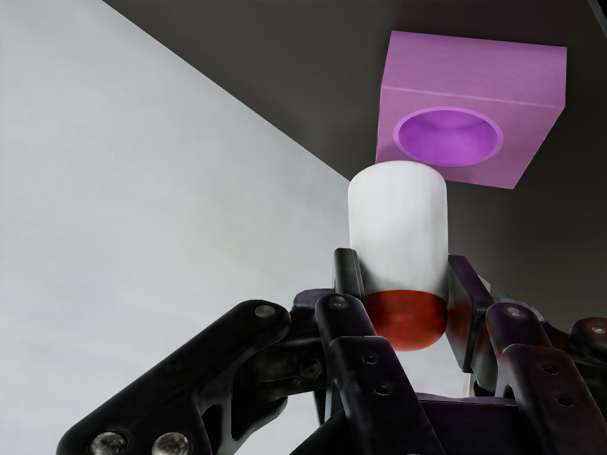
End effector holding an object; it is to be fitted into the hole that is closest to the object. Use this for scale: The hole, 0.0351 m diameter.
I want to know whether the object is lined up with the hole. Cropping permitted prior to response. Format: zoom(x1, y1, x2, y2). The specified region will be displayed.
zoom(180, 0, 550, 370)
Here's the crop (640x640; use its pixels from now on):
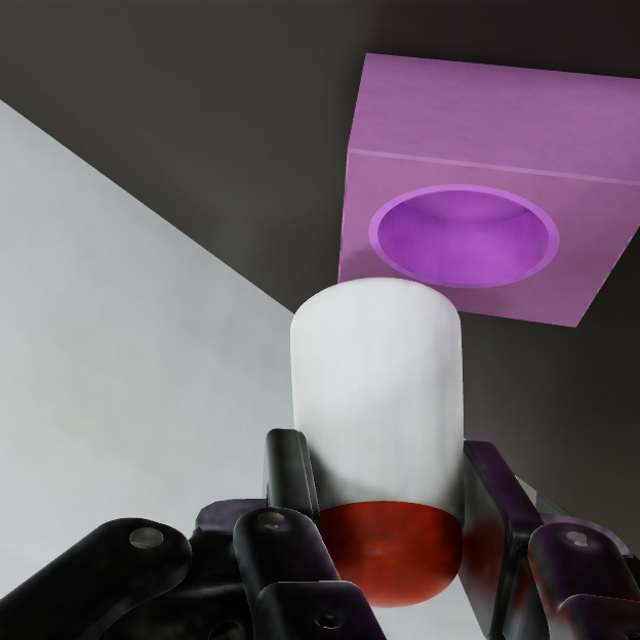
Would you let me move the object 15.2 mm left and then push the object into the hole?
No. That move goes the wrong way. Swing the object's rear end 10° left and 6° away from the camera, pivoting on its leading end. Move the object 15.2 mm right. Then push it straight in.
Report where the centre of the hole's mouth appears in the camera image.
[460, 240]
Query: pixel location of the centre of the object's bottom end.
[373, 322]
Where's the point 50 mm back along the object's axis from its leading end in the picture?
[382, 554]
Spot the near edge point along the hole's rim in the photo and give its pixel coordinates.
[471, 190]
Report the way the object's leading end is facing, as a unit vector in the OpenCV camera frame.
[0.06, -0.87, 0.48]
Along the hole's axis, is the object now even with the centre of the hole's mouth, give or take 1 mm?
No
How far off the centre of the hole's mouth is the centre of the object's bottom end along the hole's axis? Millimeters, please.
21.6 mm
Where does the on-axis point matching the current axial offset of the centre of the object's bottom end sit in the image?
[449, 330]
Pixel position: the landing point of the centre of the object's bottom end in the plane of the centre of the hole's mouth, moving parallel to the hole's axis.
[388, 234]
